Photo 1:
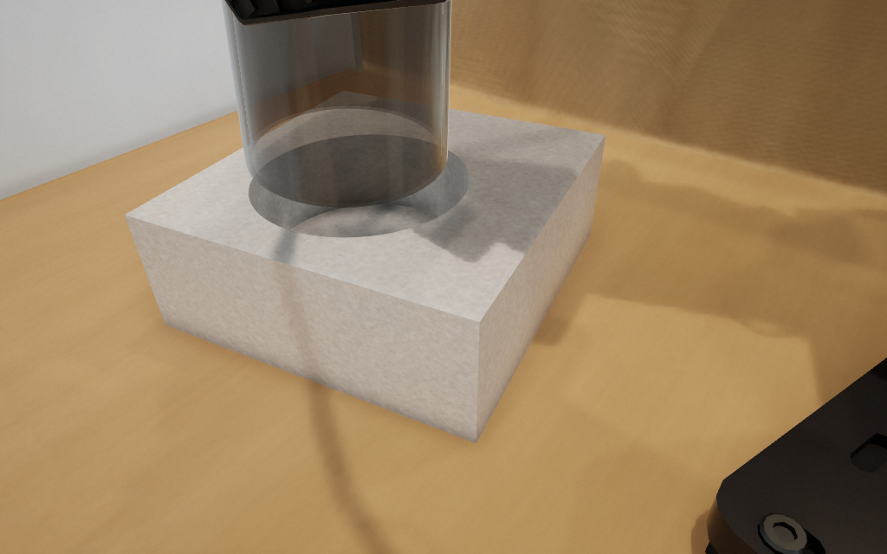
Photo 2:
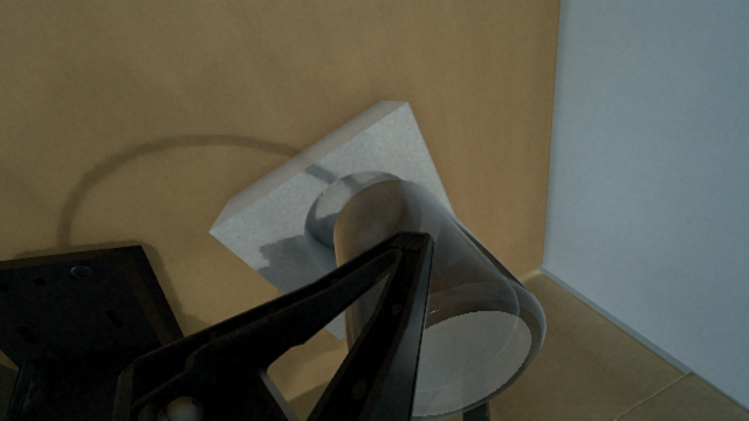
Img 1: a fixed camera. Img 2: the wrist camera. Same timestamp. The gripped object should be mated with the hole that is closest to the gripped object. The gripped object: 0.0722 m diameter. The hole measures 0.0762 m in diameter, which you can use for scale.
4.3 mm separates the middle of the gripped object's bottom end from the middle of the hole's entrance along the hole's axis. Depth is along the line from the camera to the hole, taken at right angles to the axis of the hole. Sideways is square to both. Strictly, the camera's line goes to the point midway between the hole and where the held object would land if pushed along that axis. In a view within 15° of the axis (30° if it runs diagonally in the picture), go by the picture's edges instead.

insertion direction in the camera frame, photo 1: [0.01, 0.81, 0.59]
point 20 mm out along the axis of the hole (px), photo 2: [376, 246]
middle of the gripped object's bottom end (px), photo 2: [390, 233]
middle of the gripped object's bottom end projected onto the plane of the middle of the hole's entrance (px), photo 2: [388, 230]
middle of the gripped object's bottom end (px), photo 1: [348, 150]
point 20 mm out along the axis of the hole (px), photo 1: [355, 124]
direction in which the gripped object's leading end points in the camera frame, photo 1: [-0.05, 0.75, 0.66]
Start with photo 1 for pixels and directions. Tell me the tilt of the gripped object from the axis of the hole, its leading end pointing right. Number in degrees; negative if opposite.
-3
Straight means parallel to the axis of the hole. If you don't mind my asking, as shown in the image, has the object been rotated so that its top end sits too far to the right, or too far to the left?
Its top end sits 3° too far to the right.
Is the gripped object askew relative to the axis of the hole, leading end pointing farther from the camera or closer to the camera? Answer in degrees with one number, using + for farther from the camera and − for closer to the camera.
5
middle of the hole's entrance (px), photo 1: [360, 178]
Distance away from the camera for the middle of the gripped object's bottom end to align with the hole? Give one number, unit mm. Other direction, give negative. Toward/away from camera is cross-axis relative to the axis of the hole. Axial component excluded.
-14.4
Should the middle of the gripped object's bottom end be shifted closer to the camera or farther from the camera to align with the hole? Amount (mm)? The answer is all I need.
closer, 14.4 mm
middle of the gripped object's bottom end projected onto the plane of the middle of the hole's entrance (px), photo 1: [349, 161]
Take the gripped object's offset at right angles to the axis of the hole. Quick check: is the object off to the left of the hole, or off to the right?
It's off to the left.
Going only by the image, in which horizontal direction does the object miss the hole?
Leftward
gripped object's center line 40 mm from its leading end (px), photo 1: [341, 40]
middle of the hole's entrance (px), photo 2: [367, 229]
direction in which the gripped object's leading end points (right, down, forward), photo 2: [-0.19, -0.43, 0.88]
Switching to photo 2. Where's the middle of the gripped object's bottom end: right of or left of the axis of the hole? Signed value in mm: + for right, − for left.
11.3
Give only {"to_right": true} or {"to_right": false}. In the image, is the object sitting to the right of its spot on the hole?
{"to_right": true}
